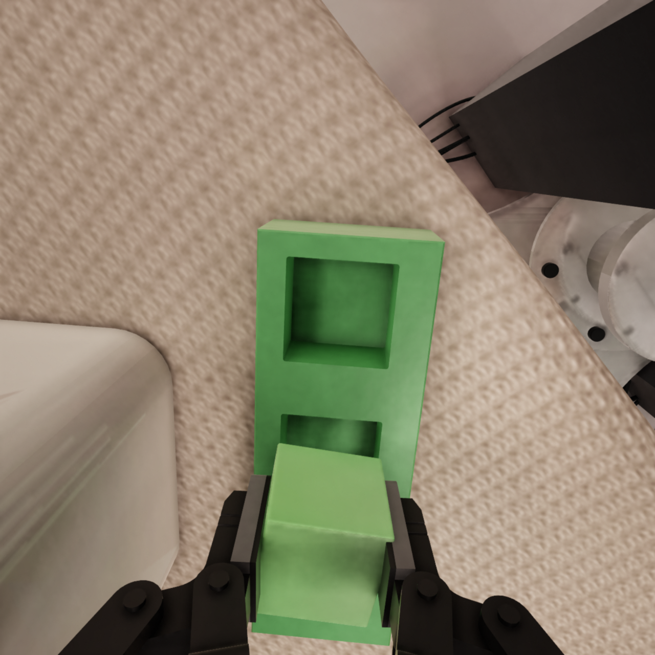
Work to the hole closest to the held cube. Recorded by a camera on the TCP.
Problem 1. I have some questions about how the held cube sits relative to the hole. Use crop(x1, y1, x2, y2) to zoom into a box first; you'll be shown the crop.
crop(180, 355, 480, 655)
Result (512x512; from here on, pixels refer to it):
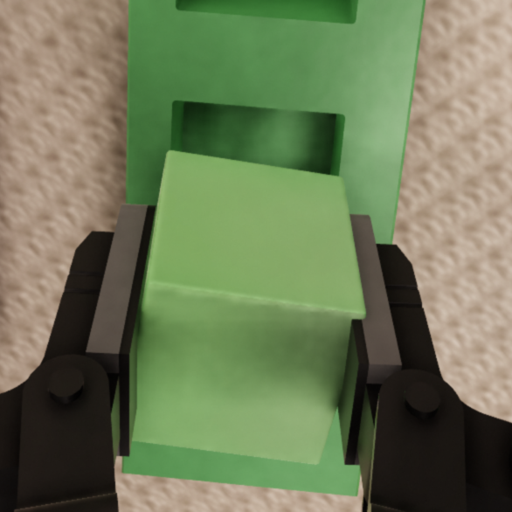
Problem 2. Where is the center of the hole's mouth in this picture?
(253, 181)
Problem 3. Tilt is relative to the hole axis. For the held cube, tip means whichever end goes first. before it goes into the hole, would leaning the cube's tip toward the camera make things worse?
yes
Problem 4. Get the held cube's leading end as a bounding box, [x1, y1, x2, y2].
[142, 147, 344, 309]
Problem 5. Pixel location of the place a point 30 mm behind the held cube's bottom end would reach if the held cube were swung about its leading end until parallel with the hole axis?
(227, 342)
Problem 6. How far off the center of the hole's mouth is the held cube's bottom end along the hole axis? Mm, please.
14.7 mm
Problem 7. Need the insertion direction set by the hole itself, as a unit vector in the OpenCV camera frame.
[0.06, -0.31, 0.95]
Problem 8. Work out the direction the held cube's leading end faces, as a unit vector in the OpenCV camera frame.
[0.00, -0.37, 0.93]
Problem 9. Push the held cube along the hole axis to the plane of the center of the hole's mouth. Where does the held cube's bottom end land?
(244, 191)
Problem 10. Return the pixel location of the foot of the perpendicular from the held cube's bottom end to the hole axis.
(249, 222)
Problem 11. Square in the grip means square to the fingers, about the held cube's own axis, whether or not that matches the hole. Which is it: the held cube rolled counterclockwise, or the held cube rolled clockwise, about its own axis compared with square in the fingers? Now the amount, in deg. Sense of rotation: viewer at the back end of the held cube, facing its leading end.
clockwise, 7°
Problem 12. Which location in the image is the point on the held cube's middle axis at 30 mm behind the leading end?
(238, 350)
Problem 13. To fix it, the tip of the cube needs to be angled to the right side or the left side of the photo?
It needs to be angled to the right side.
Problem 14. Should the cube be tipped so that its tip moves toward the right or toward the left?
Its tip should move toward the right.
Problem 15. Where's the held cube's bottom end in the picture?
(240, 232)
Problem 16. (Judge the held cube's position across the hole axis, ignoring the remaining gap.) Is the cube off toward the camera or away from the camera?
away from the camera
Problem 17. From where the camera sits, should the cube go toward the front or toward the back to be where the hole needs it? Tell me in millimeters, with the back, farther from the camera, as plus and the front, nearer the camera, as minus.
-2.6 mm
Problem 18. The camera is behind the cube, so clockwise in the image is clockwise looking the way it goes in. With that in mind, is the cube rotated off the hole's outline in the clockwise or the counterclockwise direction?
It's rotated off in the clockwise direction.
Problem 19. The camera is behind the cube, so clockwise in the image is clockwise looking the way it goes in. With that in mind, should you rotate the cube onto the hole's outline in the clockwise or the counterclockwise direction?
Rotate it in the counterclockwise direction.
